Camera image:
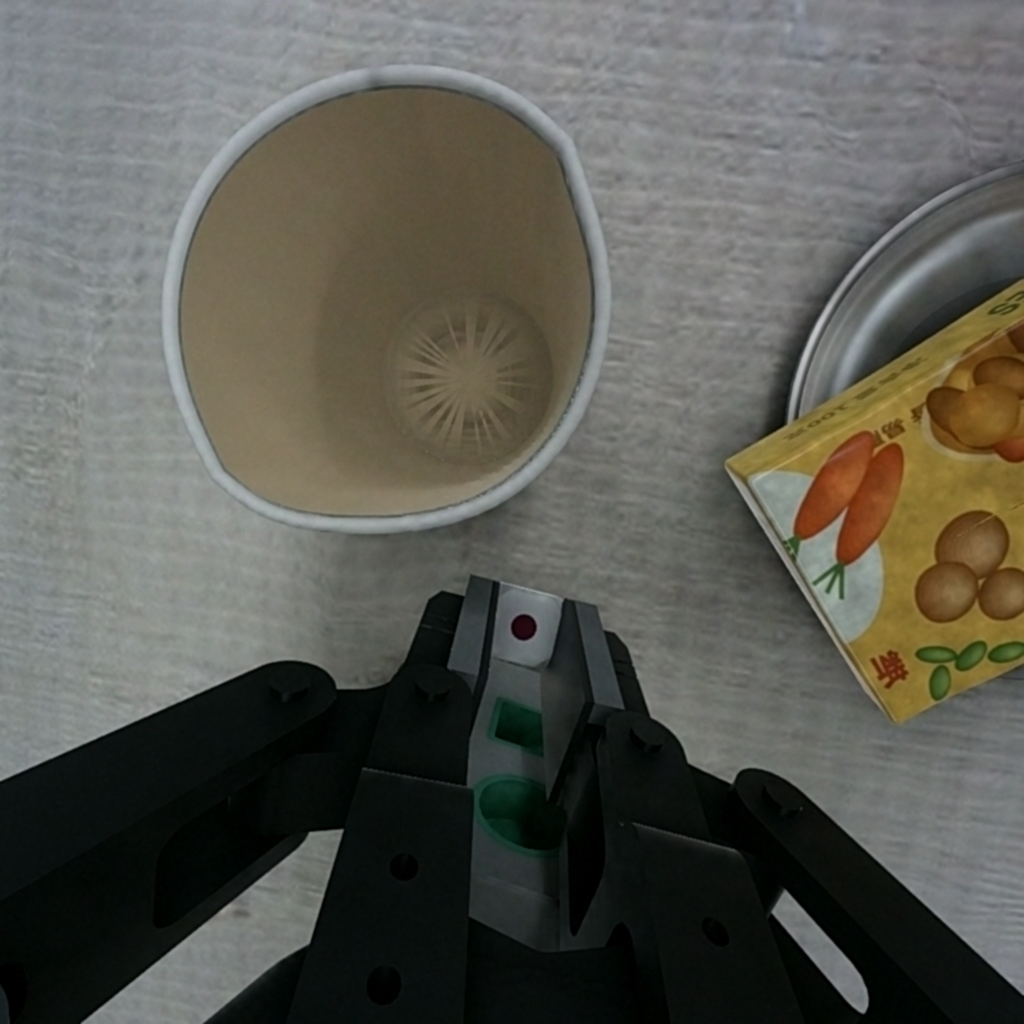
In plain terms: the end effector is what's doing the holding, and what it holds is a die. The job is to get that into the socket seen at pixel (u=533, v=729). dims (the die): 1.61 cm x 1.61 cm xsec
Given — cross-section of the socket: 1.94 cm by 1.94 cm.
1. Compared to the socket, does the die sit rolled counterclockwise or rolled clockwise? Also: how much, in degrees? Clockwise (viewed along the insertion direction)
8° counterclockwise

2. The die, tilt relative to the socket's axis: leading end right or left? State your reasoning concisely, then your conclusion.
Leading end at (511, 657)
10 mm back along its center line: (521, 614)
If it were straight, that would be at (523, 617)
The difference has a component of 3.0 px left
At about 4.34 px/mm, that's 3.0 / 4.34 = 0.7 mm
Its rear end leans asin(0.7 / 10) = 4° that way, so its leading end points right
=> right

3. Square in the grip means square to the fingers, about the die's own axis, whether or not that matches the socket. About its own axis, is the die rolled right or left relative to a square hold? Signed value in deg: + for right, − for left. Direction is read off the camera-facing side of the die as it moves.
+1

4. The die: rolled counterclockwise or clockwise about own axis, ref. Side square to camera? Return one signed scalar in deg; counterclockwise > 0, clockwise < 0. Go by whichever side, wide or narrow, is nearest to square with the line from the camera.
+8

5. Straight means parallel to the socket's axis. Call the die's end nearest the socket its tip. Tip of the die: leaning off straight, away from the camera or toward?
Toward

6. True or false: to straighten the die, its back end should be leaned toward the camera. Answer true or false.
true

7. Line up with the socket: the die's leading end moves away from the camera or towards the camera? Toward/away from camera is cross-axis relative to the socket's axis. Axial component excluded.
away

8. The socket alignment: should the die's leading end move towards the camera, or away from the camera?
away

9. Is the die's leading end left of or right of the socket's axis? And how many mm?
10.6 mm left

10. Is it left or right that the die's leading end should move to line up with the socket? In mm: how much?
10.6 mm right

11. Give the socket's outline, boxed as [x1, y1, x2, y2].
[494, 701, 569, 762]

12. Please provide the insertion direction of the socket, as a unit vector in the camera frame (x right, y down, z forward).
[-0.29, 0.95, 0.14]

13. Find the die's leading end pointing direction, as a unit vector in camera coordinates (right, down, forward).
[-0.25, 0.96, -0.10]

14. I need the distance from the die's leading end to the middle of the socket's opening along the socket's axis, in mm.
23.2

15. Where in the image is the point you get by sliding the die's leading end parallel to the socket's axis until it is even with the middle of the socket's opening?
(483, 746)
